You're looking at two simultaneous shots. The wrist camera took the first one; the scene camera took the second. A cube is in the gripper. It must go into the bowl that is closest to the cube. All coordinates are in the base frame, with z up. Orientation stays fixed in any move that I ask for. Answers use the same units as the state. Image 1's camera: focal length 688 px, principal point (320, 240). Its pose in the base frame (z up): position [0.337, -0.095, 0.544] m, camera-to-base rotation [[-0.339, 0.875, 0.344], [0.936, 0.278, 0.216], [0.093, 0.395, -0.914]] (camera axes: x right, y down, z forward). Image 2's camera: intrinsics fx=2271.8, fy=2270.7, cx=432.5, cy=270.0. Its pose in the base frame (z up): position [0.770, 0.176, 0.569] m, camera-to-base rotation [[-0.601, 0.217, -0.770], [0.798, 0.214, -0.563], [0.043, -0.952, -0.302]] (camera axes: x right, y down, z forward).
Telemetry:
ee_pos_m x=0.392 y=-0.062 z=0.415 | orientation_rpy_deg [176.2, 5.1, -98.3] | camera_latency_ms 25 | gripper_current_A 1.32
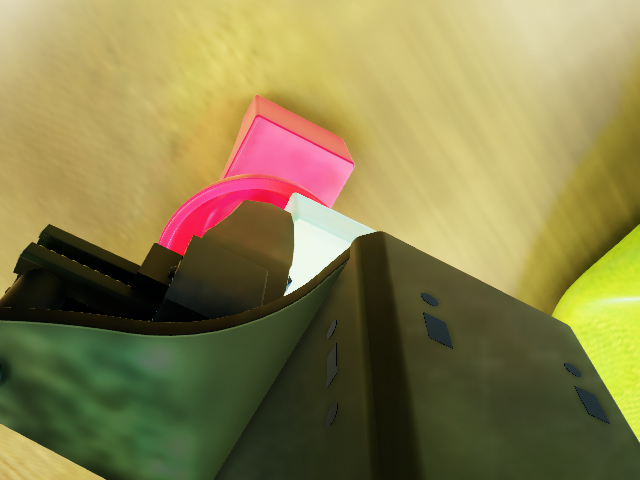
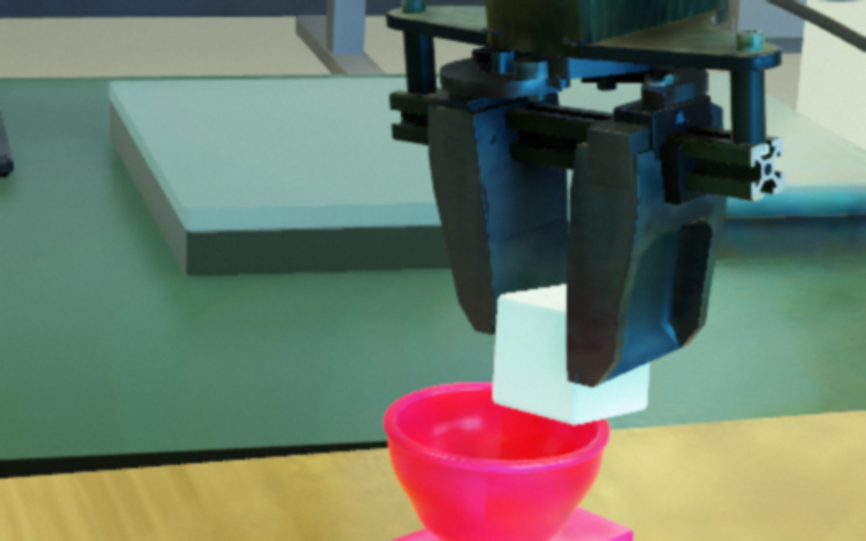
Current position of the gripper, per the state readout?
x=0.392 y=-0.062 z=0.415
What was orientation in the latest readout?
[176.2, 5.1, -98.3]
